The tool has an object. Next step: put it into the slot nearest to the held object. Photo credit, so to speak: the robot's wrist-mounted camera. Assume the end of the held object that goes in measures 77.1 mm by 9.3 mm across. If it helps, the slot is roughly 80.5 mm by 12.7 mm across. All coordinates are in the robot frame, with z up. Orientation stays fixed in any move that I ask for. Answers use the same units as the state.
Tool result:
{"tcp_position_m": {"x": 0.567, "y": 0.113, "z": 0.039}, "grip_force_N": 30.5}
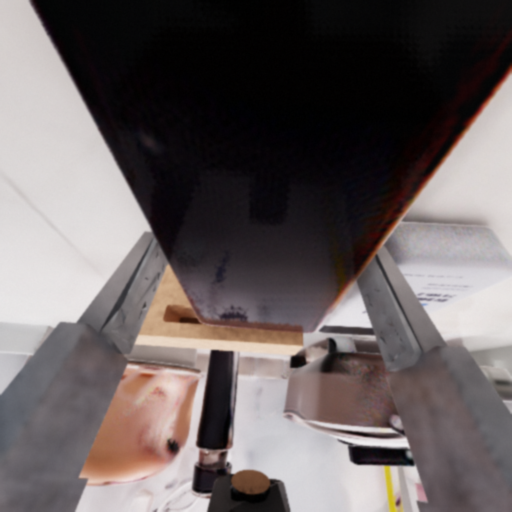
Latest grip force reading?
30.5 N

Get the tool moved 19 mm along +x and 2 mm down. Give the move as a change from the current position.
{"x": 0.019, "y": 0.000, "z": -0.002}
